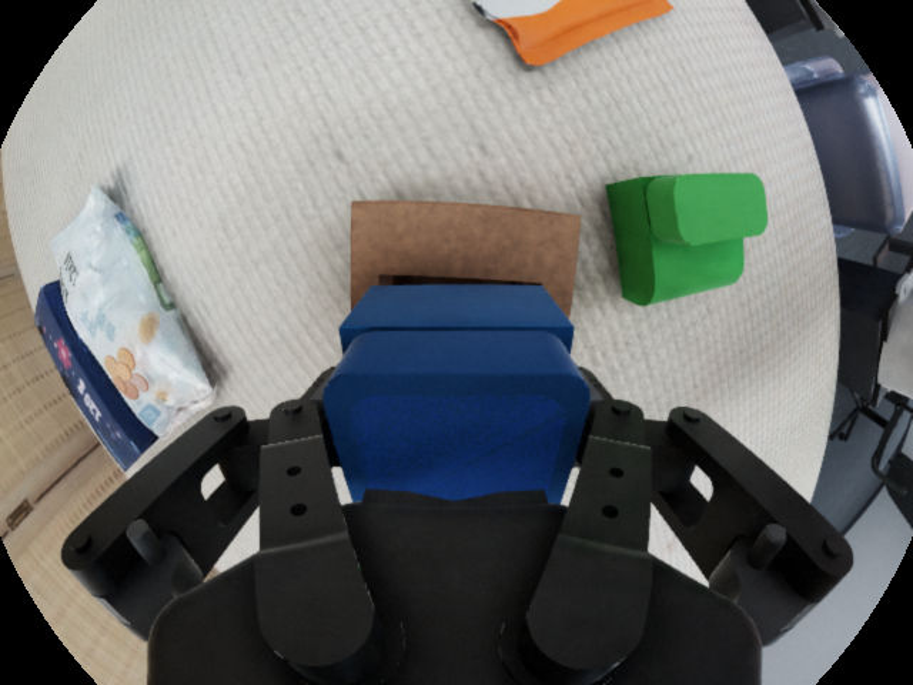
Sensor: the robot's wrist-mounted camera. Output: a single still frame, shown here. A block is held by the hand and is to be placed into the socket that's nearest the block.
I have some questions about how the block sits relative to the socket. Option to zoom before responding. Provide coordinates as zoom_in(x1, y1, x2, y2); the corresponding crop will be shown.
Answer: zoom_in(310, 180, 640, 510)
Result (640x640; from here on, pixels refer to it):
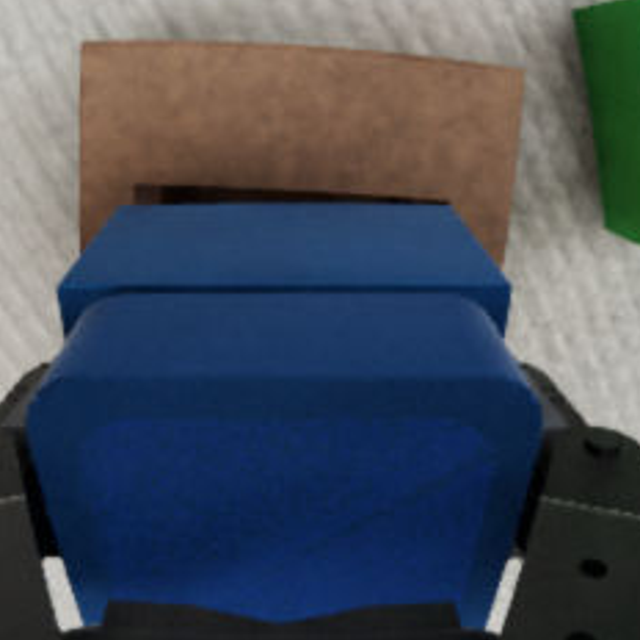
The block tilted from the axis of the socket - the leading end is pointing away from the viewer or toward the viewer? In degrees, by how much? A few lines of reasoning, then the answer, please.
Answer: Leading end at (284, 353)
50 mm back along its center line: (284, 529)
If it were straight, that would be at (291, 494)
The difference has a component of 36.9 px away from the viewer
At about 5.84 px/mm, that's 36.9 / 5.84 = 6.3 mm
Its back end leans asin(6.3 / 50) = 7° that way, so its leading end points toward the viewer
So: toward, 7°
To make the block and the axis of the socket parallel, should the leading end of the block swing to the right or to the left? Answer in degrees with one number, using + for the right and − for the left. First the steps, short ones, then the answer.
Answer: Leading end at (284, 353)
50 mm back along its center line: (284, 529)
If it were straight, that would be at (291, 494)
The difference has a component of 8.0 px to the left
At about 7.3 px/mm, that's 8.0 / 7.3 = 1.1 mm
Its back end leans asin(1.1 / 50) = 1° that way, so its leading end points to the right
So: -1
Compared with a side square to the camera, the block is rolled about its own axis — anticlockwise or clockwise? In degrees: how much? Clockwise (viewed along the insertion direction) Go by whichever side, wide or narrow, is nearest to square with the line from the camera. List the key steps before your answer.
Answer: Across its leading end, its midline runs from (132, 353) to (436, 352)
Square to the camera, that would run from (132, 352) to (436, 352)
So it's rolled about 0°
So: 0°
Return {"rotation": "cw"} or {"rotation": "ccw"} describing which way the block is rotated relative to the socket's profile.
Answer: {"rotation": "ccw"}
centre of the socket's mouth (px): (284, 341)
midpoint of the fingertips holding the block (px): (285, 389)
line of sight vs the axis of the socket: 21°
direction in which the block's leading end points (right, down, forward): [0.00, -0.44, 0.90]
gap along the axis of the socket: 7.3 mm
